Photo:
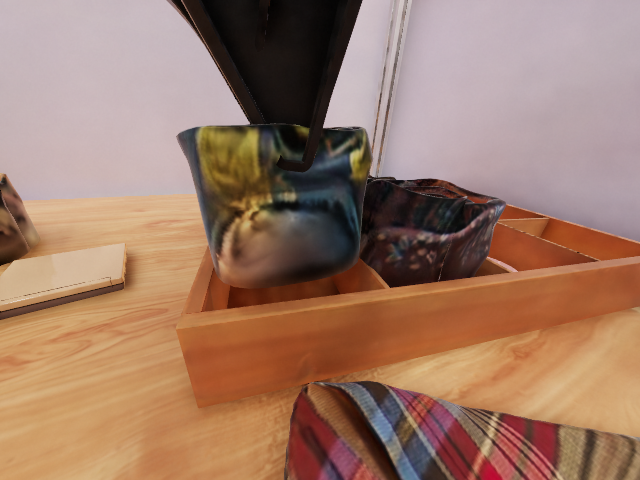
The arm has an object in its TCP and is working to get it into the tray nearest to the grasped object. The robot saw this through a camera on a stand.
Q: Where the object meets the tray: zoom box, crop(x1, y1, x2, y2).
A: crop(90, 110, 420, 440)
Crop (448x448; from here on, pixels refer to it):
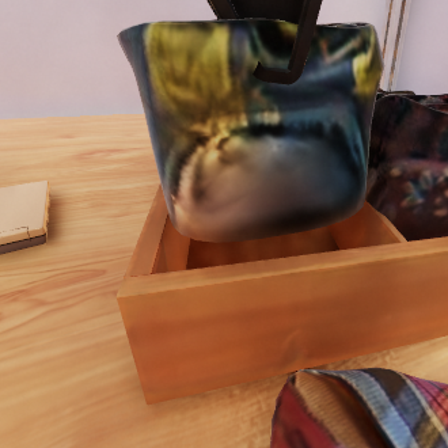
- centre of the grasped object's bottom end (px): (267, 182)
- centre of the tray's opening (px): (272, 197)
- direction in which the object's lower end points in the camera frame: [0.01, 0.90, 0.44]
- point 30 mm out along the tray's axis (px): (272, 130)
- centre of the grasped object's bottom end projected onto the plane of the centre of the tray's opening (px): (267, 191)
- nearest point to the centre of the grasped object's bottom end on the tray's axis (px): (272, 188)
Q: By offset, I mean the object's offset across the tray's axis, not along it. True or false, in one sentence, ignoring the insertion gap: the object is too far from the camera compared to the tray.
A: True, it is too far from the camera.
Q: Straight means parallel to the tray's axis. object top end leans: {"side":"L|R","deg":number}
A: {"side":"L","deg":4.5}
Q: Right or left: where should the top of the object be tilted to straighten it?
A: right
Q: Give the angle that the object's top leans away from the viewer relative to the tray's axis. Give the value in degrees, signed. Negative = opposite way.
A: -0.7
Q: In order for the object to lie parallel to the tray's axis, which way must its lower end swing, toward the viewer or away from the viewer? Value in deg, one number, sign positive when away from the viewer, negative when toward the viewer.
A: -0.7
